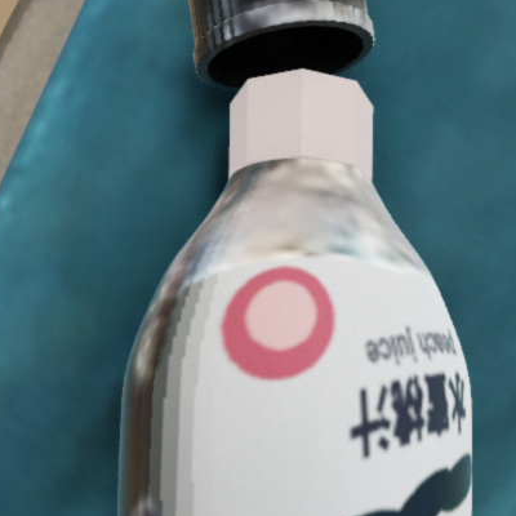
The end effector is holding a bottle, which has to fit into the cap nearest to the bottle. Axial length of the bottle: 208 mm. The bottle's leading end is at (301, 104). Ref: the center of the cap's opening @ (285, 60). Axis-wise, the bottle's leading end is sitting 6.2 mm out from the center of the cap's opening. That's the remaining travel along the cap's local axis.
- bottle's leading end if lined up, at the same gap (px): (290, 94)
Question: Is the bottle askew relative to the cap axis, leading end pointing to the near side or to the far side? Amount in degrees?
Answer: 8.8° to the far side
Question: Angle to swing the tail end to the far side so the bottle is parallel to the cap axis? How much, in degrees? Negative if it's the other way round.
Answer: +8.8
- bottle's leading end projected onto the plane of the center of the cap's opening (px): (296, 71)
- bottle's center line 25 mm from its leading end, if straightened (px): (320, 233)
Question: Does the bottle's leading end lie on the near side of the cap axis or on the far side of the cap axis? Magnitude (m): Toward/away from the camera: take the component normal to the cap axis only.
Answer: 0.007 m to the far side
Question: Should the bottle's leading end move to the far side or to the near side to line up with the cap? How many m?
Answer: 0.007 m to the near side
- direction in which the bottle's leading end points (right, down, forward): [0.01, -1.00, 0.00]
